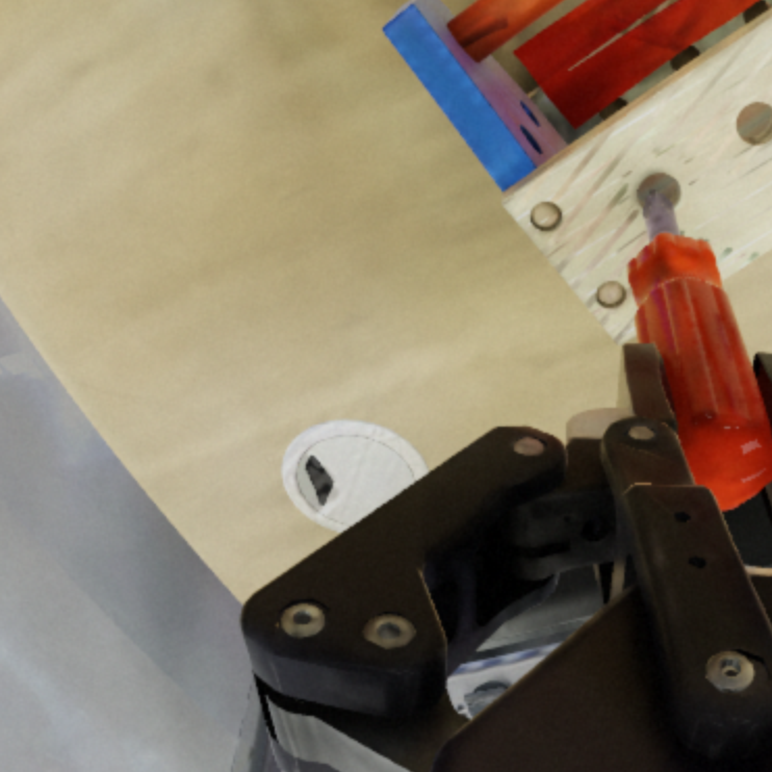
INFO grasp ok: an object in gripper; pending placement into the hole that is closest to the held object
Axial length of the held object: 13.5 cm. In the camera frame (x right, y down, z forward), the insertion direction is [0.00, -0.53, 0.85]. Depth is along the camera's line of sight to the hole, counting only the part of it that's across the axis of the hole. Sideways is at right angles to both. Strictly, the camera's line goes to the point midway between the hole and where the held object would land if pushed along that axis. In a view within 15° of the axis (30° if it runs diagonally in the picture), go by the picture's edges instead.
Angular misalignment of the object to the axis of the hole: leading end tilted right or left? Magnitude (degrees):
Right, 4.0°
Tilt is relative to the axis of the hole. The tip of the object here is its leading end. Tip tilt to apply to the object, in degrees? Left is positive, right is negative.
+4.0°
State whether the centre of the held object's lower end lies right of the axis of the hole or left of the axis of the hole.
Left
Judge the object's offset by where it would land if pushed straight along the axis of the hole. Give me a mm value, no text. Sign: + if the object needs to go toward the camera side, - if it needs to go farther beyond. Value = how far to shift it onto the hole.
-2
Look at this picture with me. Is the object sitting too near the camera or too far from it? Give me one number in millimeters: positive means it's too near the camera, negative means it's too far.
+2 mm
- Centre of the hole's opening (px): [659, 194]
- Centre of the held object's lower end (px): [654, 196]
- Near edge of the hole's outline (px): [650, 175]
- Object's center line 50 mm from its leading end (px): [671, 265]
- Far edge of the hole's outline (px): [668, 212]
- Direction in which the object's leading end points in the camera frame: [0.07, -0.55, 0.83]
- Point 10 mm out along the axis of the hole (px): [664, 205]
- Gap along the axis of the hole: 5 mm
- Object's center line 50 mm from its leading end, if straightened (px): [684, 261]
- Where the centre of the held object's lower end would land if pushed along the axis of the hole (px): [652, 190]
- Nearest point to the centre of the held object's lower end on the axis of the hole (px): [662, 199]
